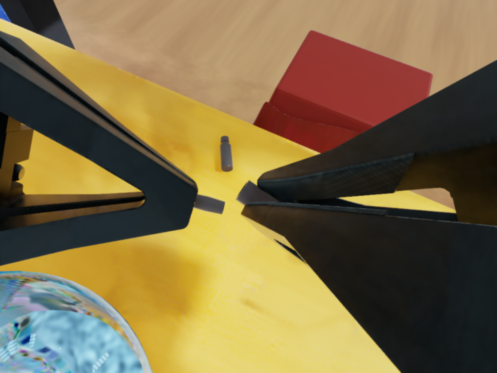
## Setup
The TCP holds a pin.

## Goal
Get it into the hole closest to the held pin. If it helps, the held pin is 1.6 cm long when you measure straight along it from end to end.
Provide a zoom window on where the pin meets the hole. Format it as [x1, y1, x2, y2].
[180, 140, 280, 240]
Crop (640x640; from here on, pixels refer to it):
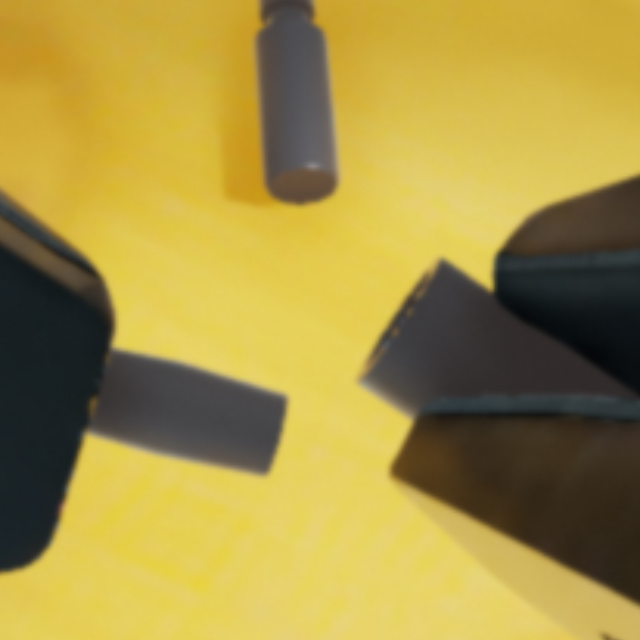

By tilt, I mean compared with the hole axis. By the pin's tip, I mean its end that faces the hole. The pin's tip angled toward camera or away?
away

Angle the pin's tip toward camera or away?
toward

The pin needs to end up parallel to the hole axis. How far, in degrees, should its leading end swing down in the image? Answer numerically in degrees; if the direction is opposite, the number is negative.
18.9

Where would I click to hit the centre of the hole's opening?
(397, 319)

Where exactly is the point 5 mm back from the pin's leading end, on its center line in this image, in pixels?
(186, 412)

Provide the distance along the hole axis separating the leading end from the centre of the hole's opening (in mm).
2.1

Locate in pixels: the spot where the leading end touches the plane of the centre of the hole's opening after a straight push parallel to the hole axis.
(308, 456)
